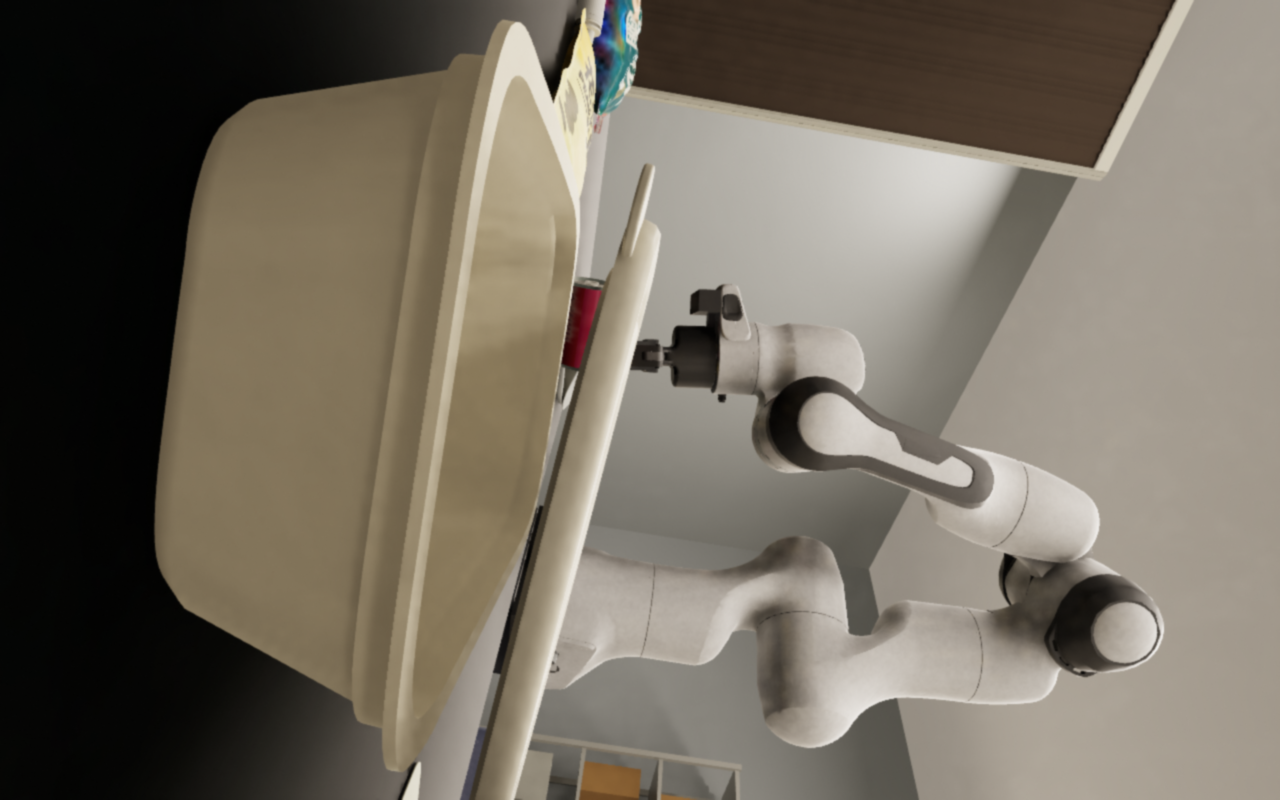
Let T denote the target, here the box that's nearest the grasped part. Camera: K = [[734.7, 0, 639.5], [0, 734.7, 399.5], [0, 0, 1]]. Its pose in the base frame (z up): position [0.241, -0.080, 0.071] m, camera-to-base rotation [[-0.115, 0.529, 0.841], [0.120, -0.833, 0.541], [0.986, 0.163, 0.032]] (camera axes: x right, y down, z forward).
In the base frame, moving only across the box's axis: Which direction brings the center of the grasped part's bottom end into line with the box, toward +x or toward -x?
-x

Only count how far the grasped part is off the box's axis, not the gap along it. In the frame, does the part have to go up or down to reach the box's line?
It has to go up in the frame.

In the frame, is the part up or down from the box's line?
It's down from the line in the frame.

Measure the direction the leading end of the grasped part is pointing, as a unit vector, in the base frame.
[-0.04, 0.08, -1.00]

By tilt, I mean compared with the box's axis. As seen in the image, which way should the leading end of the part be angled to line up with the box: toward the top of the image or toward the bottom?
bottom

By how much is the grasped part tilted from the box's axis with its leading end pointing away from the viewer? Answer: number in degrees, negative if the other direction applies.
0

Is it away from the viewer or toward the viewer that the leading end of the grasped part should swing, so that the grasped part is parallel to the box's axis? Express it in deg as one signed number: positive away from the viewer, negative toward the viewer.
0

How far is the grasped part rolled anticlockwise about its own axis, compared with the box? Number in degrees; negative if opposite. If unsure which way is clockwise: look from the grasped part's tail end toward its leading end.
2

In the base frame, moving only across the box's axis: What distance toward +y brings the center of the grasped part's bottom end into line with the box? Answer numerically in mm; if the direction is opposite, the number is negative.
17

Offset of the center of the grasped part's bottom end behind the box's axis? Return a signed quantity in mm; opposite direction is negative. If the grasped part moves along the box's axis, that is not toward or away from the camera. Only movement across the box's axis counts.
6

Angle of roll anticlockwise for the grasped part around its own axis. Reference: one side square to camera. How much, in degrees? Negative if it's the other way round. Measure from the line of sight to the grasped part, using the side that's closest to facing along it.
13

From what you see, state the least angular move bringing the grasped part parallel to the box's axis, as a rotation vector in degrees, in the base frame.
[-5, -2, 0]
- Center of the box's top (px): (528, 381)
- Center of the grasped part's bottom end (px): (574, 477)
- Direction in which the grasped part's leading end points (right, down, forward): [-0.97, -0.25, -0.02]
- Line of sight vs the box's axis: 83°
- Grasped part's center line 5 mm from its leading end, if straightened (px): (592, 480)
